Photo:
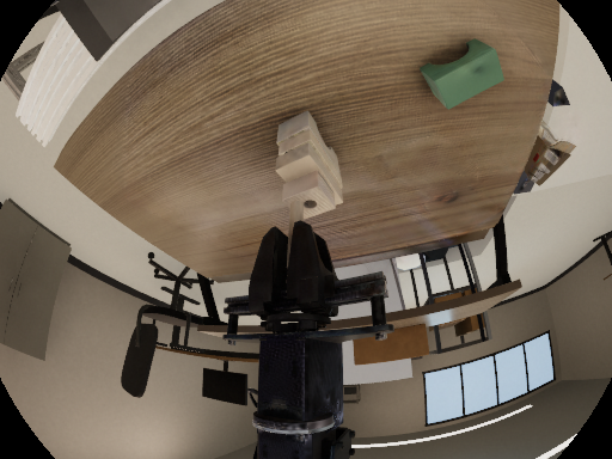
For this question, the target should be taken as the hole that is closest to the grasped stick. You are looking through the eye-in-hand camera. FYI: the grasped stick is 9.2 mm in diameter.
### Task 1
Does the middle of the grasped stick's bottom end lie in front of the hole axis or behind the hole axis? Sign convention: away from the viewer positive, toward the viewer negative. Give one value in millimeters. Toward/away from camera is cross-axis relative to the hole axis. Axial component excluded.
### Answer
-8.1

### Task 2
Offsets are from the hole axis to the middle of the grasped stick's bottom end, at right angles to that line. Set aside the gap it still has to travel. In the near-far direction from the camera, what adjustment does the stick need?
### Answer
Move it farther from the camera.

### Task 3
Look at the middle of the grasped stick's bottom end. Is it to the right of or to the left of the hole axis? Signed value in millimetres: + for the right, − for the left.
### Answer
-9.5

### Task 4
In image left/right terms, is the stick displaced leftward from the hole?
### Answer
Yes
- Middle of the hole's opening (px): (310, 204)
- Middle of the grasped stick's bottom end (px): (296, 204)
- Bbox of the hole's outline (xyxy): [303, 200, 316, 208]
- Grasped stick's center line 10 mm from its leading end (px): (296, 216)
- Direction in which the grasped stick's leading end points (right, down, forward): [0.01, -0.84, 0.55]
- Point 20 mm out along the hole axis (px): (311, 227)
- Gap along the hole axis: 6.3 mm
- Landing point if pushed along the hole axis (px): (297, 197)
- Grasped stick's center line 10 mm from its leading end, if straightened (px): (296, 216)
